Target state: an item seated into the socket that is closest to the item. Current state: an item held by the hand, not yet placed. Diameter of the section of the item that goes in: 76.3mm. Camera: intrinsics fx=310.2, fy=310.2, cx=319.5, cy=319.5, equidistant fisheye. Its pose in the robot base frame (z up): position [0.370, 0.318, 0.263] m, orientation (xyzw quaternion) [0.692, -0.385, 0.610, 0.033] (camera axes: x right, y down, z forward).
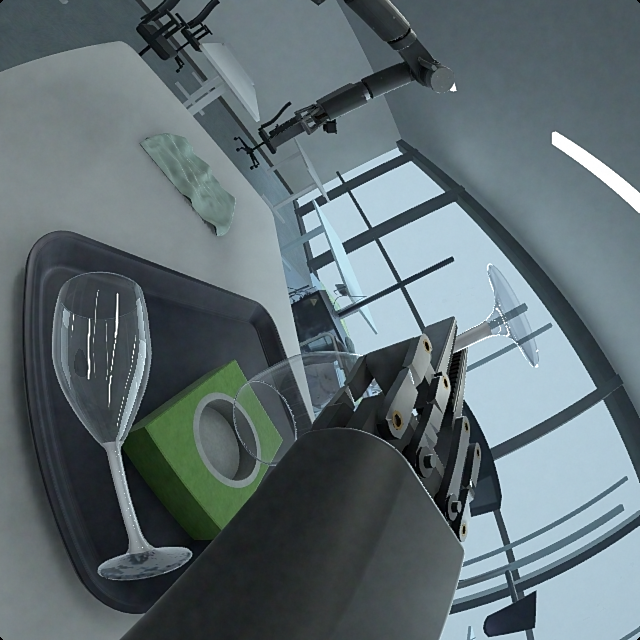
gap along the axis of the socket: 55 mm
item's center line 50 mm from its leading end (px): [317, 403]

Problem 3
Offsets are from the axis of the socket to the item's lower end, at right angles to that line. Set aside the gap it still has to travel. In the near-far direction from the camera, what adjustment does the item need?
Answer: Move it farther from the camera.

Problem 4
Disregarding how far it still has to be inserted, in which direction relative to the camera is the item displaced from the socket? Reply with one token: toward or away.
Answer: toward
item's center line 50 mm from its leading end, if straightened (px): [321, 401]

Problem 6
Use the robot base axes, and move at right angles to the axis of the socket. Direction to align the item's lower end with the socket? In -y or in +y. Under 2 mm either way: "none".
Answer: -y

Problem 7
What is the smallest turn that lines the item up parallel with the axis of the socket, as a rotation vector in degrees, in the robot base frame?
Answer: [7, 6, 0]

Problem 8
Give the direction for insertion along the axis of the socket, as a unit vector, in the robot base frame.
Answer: [0.00, 0.00, -1.00]

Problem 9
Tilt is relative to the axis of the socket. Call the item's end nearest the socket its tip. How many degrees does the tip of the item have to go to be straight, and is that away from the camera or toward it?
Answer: 9.2°, toward the camera

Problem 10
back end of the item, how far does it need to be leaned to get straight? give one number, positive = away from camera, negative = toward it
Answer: +9.2°
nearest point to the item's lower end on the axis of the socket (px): [278, 422]

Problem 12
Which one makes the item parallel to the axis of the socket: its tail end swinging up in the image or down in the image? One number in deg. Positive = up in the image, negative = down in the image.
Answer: 0.1
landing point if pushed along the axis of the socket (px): [217, 438]
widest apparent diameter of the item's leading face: 89 px
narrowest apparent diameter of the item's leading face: 58 px
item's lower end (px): [266, 422]
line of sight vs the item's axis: 49.6°
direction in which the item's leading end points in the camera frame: [-0.81, 0.44, 0.40]

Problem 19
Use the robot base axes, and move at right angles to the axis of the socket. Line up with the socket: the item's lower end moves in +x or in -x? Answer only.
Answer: +x
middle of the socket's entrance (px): [230, 439]
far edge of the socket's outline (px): [252, 431]
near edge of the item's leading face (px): [236, 432]

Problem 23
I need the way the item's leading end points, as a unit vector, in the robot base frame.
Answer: [0.11, -0.12, -0.99]
